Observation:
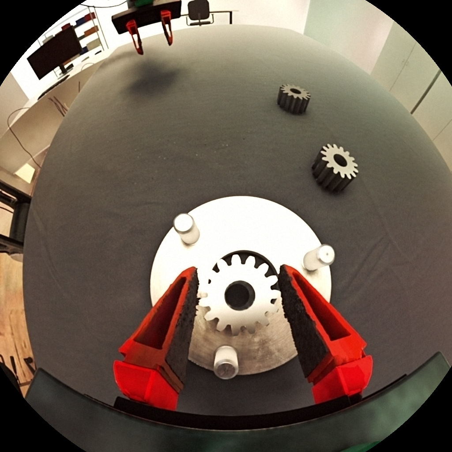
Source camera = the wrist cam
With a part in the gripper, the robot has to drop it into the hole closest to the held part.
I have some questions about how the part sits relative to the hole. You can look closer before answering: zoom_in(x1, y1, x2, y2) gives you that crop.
zoom_in(160, 220, 310, 370)
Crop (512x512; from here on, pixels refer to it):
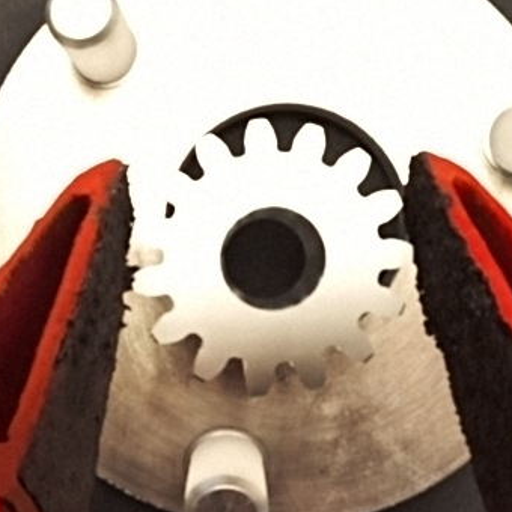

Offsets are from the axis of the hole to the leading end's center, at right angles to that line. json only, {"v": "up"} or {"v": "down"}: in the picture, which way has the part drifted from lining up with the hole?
{"v": "down"}

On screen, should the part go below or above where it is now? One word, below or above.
above

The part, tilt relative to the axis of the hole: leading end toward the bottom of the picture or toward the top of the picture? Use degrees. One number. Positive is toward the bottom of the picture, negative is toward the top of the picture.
2

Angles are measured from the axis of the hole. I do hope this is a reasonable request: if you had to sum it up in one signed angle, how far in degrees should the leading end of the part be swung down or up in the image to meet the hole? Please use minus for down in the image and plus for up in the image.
+2°
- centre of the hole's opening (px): [288, 221]
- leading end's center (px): [264, 258]
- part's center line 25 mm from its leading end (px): [273, 258]
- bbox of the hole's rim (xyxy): [165, 102, 407, 343]
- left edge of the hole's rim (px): [164, 221]
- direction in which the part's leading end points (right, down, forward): [0.01, 0.37, 0.93]

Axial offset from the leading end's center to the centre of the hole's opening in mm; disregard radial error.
Unclear when looking along the axis: roughly 8 to 22 mm. A side view would help.
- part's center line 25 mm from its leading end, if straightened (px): [274, 264]
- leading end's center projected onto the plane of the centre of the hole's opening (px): [261, 256]
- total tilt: 2 degrees
